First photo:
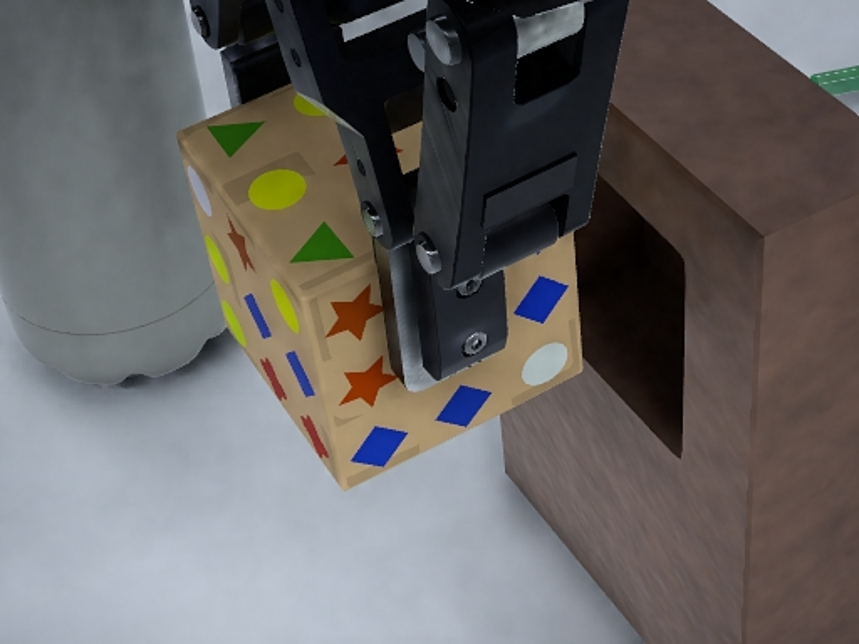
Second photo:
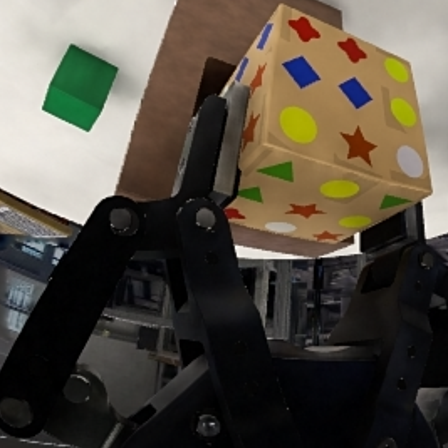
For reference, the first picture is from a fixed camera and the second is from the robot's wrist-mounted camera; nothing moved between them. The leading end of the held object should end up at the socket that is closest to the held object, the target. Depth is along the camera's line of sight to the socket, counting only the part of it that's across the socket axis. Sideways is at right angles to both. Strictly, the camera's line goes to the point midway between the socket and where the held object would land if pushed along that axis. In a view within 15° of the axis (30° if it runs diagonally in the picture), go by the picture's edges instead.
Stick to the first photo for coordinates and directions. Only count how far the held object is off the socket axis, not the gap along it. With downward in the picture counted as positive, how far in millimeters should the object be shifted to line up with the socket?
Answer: +23 mm
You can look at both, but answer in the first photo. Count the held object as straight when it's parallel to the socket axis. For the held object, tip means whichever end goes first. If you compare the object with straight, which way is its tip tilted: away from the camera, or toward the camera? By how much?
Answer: Toward the camera, 2 degrees
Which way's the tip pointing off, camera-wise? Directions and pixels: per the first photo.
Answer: Toward the camera.
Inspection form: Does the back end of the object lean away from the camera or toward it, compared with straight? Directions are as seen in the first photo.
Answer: The back end leans 2° away from the camera.
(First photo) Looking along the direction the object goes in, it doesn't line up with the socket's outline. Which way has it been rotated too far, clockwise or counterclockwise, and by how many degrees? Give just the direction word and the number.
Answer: clockwise 2
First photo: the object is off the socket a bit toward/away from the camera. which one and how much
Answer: toward, 21 mm
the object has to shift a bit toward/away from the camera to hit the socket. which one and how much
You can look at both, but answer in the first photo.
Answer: away, 21 mm
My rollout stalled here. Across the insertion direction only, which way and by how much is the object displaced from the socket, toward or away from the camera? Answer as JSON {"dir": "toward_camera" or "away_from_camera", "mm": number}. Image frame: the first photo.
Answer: {"dir": "toward_camera", "mm": 21}
